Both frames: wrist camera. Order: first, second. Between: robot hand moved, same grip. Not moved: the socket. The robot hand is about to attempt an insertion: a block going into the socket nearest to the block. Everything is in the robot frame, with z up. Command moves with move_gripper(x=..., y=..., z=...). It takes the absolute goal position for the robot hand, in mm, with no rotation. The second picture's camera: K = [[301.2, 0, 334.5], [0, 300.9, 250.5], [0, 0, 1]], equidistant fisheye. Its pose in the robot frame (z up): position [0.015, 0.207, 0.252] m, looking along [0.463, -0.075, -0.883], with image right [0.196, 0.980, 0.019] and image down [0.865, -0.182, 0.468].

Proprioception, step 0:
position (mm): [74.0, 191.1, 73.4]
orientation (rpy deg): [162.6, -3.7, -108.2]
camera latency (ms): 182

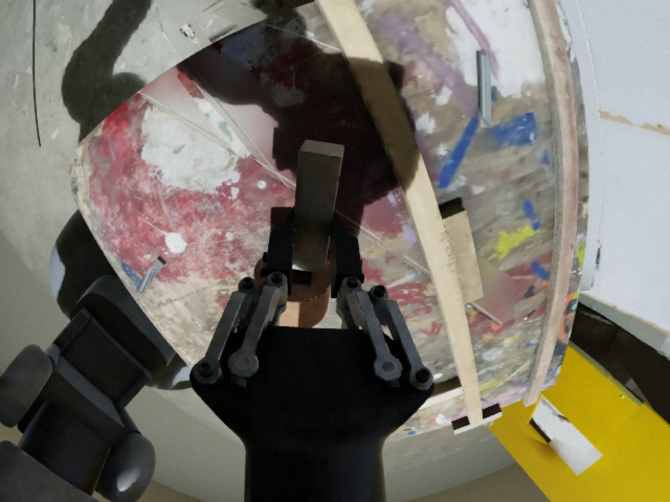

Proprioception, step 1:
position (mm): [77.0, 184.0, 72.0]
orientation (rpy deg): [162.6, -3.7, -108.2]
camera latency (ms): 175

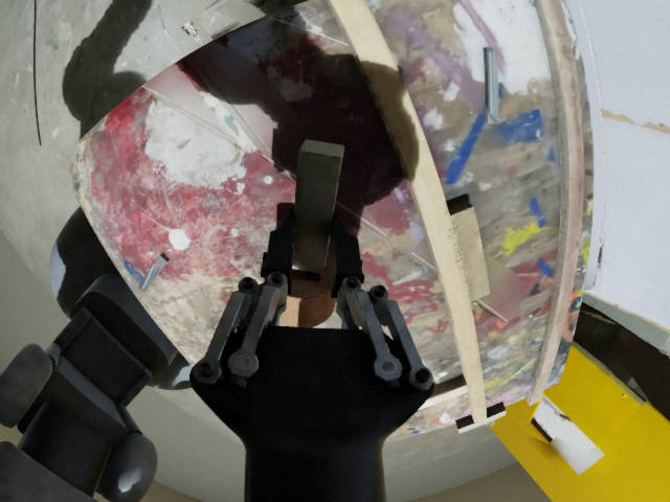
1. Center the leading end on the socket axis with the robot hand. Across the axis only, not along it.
move_gripper(x=75.3, y=179.1, z=71.6)
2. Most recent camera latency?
175 ms
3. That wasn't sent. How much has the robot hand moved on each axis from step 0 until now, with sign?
[3.0, -7.1, -1.4]
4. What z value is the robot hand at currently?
72.0 mm
